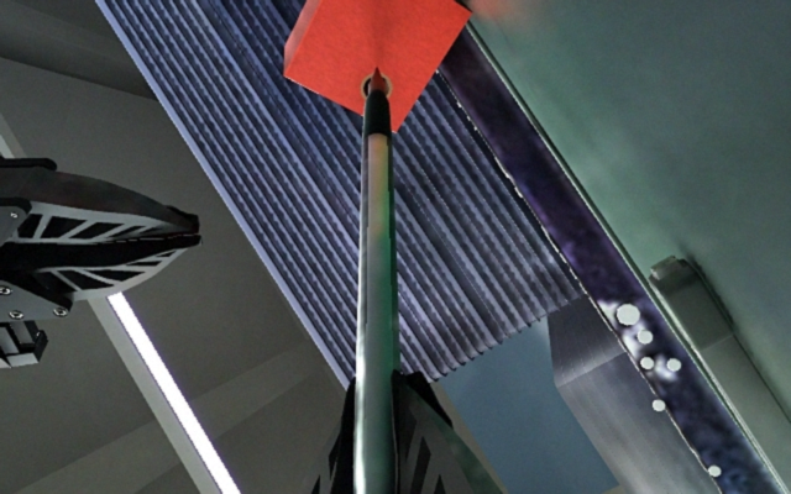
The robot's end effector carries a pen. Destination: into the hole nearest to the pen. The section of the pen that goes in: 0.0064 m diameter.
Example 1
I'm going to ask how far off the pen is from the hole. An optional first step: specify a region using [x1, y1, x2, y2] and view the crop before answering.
[310, 0, 440, 130]
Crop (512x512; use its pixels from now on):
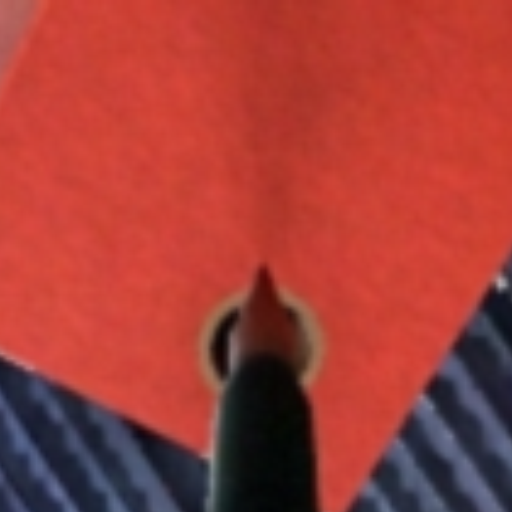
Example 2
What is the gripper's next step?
Swing the pen's back end 9° right and 7° toward the camera, pivoting on its leading end. Move the pen 2.9 mm left and 8.9 mm away from the camera. Then slide it straight in.
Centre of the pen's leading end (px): (263, 268)
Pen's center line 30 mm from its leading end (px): (264, 425)
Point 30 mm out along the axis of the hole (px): (298, 466)
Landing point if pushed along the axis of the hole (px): (262, 264)
